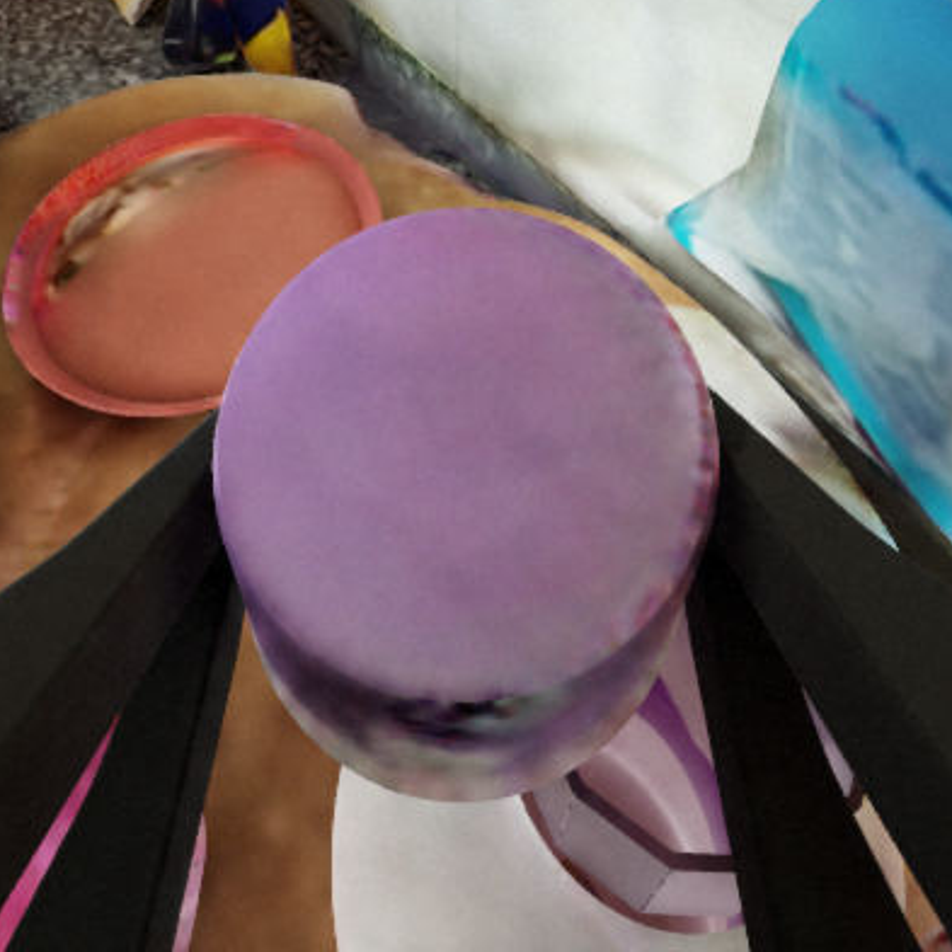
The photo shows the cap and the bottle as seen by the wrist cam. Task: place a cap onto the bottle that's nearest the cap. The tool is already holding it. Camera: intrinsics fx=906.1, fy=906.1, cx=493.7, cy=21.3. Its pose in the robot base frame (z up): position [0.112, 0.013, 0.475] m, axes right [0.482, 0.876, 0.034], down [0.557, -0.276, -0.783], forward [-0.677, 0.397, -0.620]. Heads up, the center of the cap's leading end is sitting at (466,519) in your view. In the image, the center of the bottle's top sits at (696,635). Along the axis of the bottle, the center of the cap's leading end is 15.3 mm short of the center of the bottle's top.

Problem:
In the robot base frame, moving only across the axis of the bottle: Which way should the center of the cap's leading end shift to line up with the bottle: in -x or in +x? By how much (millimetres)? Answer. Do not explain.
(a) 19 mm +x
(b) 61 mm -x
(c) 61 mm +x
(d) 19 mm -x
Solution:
a
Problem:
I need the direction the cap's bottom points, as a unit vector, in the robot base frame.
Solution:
[-0.04, 0.03, -1.00]
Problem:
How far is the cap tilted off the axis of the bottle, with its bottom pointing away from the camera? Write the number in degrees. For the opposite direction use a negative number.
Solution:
+3
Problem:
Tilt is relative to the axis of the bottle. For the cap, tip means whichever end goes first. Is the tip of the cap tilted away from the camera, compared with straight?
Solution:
Yes
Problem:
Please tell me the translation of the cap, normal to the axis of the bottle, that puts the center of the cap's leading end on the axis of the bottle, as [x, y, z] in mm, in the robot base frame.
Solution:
[18.7, 21.2, 0.0]
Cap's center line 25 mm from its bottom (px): (467,416)
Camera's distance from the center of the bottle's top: 13.2 cm
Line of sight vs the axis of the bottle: 21 degrees
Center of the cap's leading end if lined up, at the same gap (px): (720,584)
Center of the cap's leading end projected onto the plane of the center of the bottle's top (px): (464,575)
